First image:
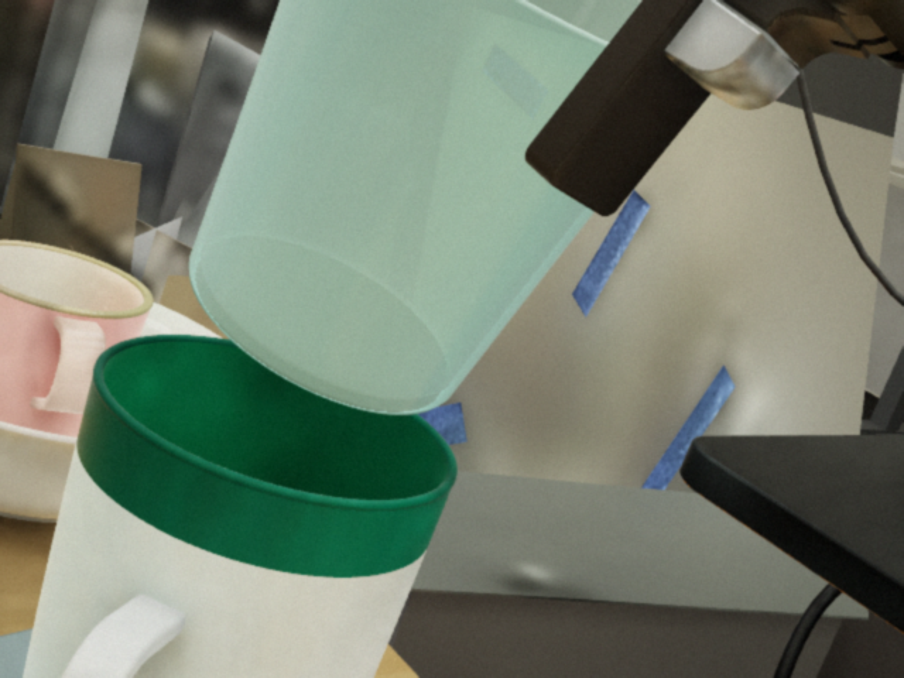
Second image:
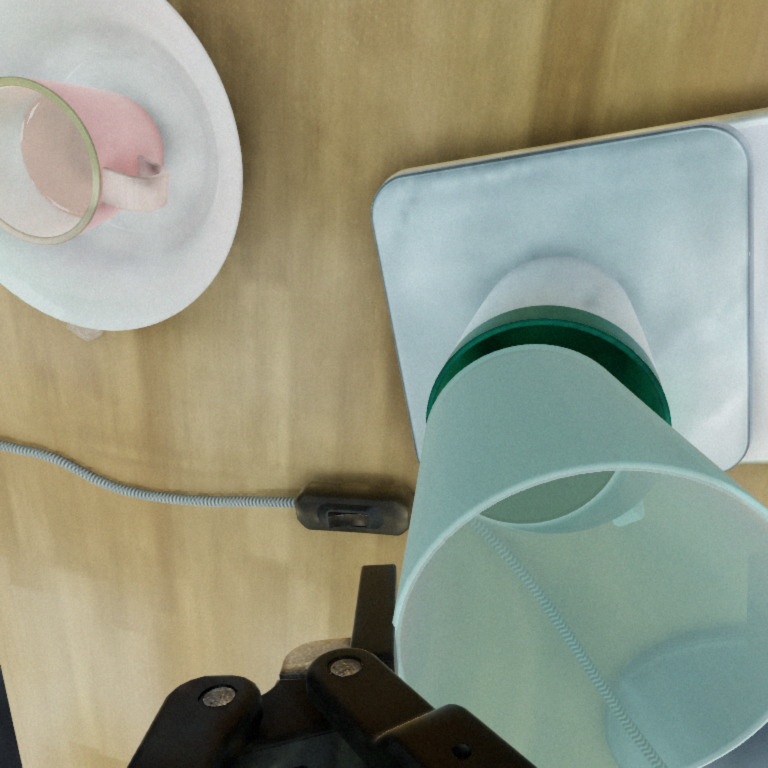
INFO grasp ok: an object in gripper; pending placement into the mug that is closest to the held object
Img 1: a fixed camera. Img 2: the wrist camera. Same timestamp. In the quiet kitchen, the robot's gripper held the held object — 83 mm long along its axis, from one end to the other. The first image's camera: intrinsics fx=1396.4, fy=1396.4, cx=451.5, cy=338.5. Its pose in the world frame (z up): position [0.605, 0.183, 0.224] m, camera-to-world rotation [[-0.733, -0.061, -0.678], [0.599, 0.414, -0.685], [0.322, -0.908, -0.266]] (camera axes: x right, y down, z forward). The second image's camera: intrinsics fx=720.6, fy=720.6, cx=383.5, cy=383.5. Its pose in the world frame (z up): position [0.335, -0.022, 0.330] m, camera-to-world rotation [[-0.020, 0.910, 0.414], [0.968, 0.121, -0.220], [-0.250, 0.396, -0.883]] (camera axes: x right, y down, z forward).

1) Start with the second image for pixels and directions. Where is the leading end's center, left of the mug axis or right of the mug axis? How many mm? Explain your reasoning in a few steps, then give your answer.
Leading end at [527, 438], mug at [543, 433]
Gap along the axis ≈ 17.4 mm
Pushed straight in, it lands at [531, 412]
Its miss has a component of 14.8 px left
Scale that way ≈ 3.32 px/mm
Offset = 14.8 / 3.32 = 4.5 mm
So: left, 4.5 mm

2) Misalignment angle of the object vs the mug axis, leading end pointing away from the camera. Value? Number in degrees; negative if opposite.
2

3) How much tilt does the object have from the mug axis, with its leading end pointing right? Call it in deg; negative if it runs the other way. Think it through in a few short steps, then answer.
Leading end at [527, 438]
50 mm back along its center line: [563, 542]
If it were straight, that would be at [510, 541]
The difference has a component of 52.1 px right
At about 4.6 px/mm, that's 52.1 / 4.6 = 11.3 mm
Its back end leans asin(11.3 / 50) = 13° that way, so its leading end points left
So: -13

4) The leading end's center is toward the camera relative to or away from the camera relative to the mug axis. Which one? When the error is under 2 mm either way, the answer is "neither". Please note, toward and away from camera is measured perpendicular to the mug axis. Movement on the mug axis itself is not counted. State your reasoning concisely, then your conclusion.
The second image: leading end at [527, 438], mug at [543, 433]
The first image: leading end at [322, 325], mug at [281, 411]
Let g be the gap along the axis, d the offset away from the second image's camera, and s the offset to the right in the second image
s ≈ -4.5 mm
In the second image it looks 2.0 mm out along the axis: 0.46 g + 0.89 d + 0.02 s = 2.0
In the first image it looks 18.9 mm out along the axis: 0.94 g - 0.21 d - 0.28 s = 18.9
Solving: g = 17.3 mm, d = -6.6 mm
So: toward
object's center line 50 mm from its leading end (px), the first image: [438, 112]
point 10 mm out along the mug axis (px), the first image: [295, 366]
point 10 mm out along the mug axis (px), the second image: [541, 449]
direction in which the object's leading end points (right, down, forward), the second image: [0.02, -0.39, 0.92]
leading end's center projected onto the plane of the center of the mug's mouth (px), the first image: [297, 402]

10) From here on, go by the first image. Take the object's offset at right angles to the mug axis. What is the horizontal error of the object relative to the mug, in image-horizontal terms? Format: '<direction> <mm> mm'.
right 2.5 mm

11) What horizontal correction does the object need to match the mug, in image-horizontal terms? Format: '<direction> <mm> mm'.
left 2.5 mm

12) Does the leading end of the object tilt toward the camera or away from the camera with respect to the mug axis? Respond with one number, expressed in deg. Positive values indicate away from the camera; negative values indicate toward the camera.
9
